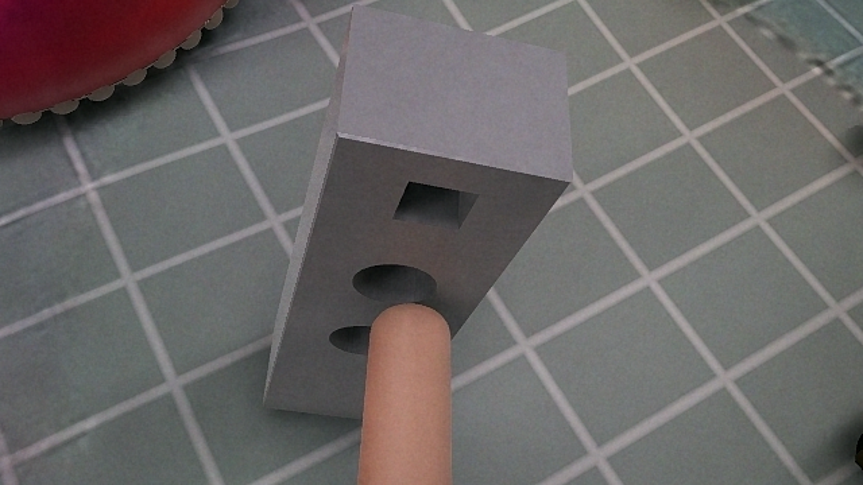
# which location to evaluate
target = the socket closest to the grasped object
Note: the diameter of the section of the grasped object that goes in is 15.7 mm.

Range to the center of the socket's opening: 15.3 cm
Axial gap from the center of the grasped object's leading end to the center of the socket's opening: 0.41 cm
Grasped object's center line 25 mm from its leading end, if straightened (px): (403, 446)
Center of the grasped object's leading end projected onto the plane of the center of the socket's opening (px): (411, 303)
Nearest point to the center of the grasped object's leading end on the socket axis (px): (393, 304)
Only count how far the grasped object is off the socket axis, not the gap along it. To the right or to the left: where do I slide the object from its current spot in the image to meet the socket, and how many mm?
To the left, 3.6 mm
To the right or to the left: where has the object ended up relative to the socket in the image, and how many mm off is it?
To the right, 3.6 mm
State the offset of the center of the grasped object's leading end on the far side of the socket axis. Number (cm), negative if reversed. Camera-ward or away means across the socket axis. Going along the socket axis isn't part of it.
+0.79
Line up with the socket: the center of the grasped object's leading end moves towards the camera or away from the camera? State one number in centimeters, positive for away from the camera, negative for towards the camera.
-0.79
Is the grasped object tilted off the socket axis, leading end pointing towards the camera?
No
